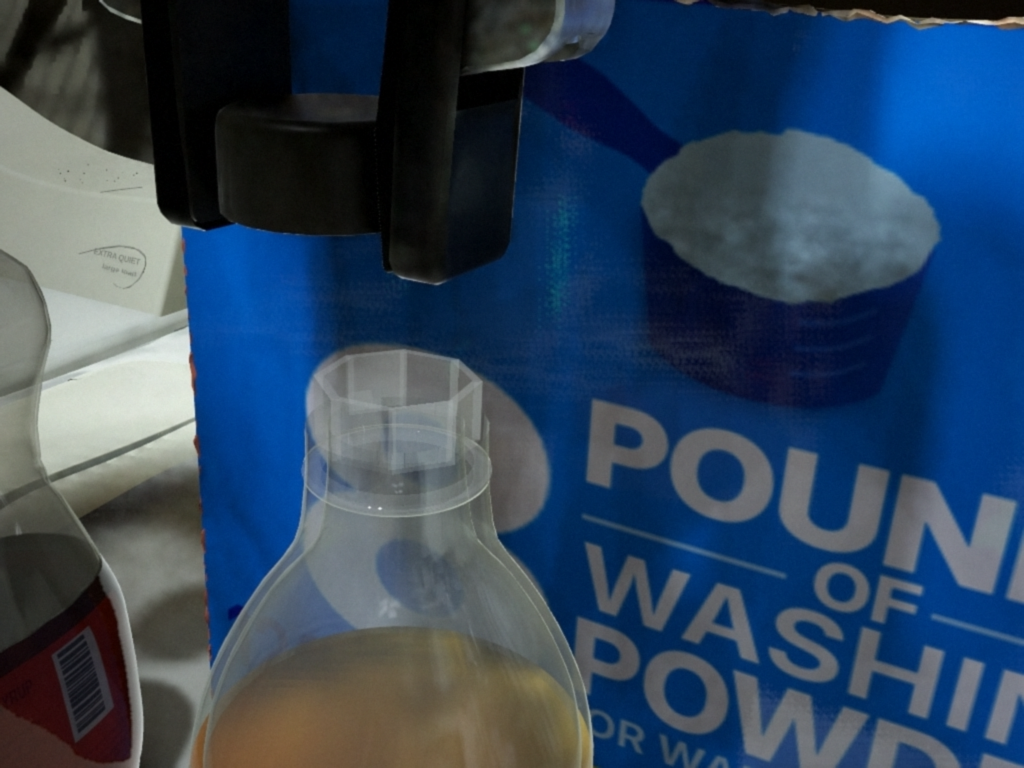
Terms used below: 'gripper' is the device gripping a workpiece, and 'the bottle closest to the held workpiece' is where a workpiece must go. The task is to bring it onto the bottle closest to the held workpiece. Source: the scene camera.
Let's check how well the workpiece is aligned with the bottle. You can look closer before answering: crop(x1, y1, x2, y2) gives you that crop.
crop(0, 0, 550, 550)
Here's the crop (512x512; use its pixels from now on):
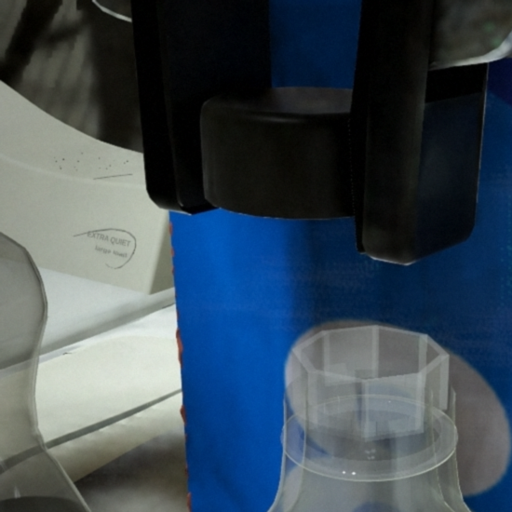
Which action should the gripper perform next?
Shift the workpiece 8.8 mm right and 2.4 mm away from the camera. Then slide it straight on.
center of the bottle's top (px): (370, 351)
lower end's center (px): (311, 193)
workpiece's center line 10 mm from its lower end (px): (309, 123)
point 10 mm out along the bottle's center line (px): (371, 291)
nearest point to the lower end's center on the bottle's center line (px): (372, 191)
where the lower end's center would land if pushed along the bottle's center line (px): (313, 357)
